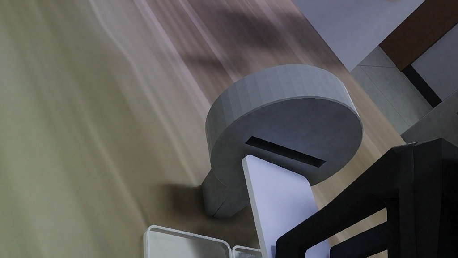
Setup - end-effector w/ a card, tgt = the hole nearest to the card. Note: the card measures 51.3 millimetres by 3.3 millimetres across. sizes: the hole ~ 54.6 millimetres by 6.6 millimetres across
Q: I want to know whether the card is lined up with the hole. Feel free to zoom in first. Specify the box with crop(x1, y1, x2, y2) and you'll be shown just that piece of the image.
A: crop(180, 70, 350, 240)
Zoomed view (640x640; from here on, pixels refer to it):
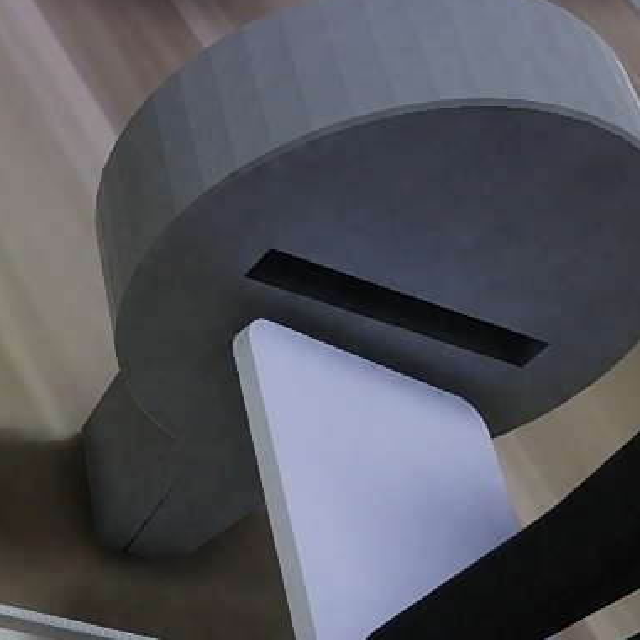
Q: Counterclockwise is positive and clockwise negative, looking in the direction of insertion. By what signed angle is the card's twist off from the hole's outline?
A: -6°
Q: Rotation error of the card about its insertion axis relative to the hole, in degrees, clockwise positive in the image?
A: +6
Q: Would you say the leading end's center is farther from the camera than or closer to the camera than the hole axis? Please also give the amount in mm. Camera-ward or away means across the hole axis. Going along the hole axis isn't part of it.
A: farther, 5 mm
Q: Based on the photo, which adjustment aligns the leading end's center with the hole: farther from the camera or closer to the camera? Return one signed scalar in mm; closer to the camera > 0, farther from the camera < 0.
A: 5
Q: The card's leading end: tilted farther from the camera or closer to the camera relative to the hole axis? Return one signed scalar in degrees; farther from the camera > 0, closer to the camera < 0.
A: -2
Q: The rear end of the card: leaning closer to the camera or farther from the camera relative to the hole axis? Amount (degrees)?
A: farther, 2 degrees
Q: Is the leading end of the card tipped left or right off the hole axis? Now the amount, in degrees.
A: 0 degrees
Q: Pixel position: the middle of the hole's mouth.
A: [404, 311]
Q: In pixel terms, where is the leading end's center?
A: [361, 366]
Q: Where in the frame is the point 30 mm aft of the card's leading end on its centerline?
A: [410, 547]
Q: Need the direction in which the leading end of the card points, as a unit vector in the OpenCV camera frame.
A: [-0.16, -0.77, 0.62]
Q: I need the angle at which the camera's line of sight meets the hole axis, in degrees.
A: 54 degrees
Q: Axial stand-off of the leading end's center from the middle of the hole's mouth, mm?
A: 4 mm
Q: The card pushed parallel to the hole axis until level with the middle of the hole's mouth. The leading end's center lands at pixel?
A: [355, 347]
